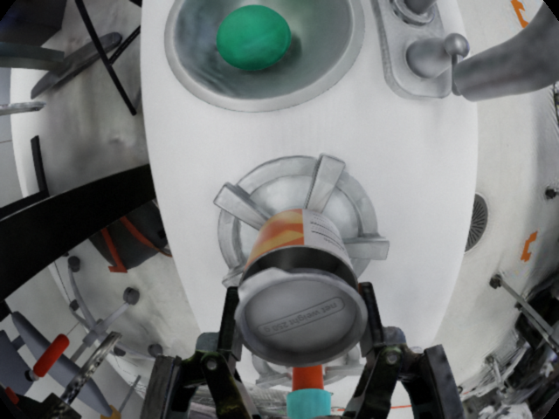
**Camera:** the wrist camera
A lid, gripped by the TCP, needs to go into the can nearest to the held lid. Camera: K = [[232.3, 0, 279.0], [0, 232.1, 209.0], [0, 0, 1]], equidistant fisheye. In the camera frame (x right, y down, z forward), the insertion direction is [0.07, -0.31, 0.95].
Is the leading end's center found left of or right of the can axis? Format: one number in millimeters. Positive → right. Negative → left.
1.1
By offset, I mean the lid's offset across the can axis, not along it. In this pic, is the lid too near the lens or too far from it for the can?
Too far
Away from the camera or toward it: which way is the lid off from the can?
away
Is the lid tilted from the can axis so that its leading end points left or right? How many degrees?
Left, 0.7°
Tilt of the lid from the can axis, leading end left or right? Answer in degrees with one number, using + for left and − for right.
0.7
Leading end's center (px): (300, 316)
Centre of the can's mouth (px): (298, 297)
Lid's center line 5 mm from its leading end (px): (301, 323)
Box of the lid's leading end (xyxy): [242, 267, 358, 352]
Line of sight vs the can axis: 40.1°
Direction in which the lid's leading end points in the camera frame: [0.06, -0.27, 0.96]
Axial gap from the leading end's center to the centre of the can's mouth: 8.4 mm
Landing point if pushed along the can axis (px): (300, 306)
